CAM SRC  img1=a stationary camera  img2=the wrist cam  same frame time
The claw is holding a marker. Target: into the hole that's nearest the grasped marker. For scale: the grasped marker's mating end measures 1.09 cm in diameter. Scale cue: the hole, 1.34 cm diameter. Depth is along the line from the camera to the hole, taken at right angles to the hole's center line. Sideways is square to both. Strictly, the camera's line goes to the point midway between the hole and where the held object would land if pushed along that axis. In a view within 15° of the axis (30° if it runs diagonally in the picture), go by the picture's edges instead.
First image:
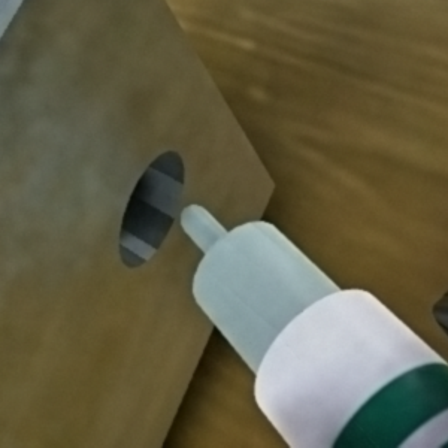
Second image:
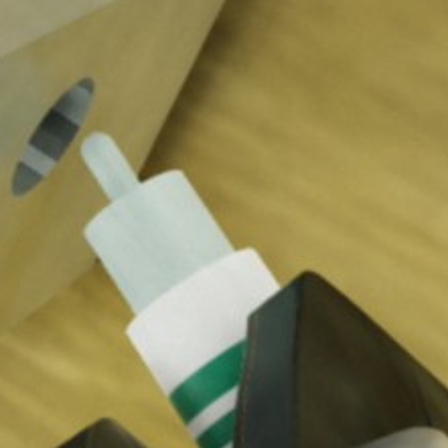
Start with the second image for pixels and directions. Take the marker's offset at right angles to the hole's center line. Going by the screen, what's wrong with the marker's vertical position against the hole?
It's high
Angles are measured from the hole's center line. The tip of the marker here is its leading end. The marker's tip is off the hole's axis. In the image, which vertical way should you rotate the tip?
Down
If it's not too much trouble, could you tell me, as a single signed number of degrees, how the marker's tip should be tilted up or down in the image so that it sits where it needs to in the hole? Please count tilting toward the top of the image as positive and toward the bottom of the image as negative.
-23°
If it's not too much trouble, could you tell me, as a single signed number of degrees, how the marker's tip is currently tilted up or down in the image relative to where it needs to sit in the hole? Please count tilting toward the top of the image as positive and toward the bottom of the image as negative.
+23°
